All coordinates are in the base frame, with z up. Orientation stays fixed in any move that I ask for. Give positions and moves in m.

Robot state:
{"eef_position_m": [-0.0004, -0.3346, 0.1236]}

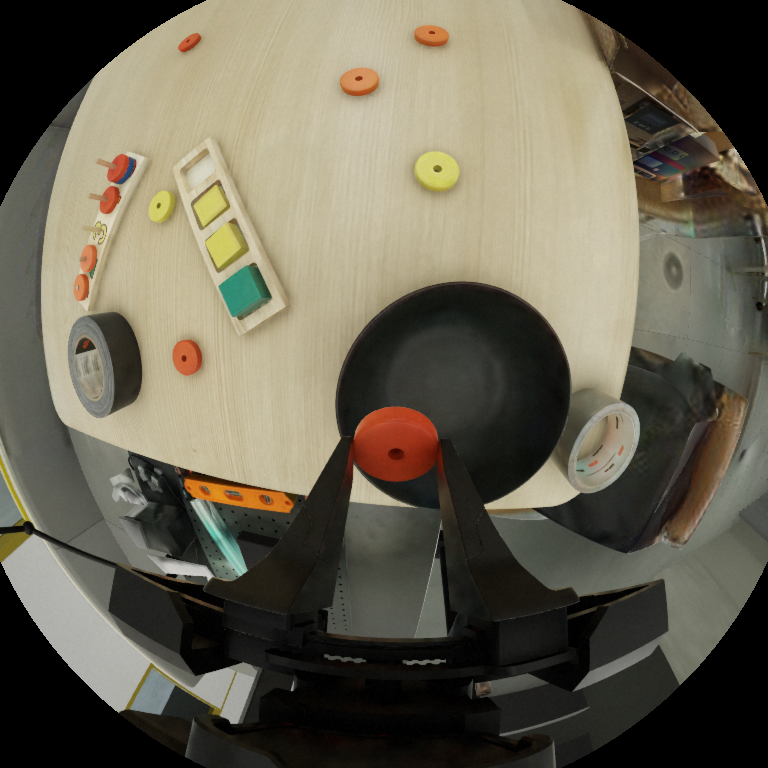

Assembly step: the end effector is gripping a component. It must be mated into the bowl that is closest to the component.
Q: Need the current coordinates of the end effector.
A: [-0.0004, -0.3346, 0.1236]
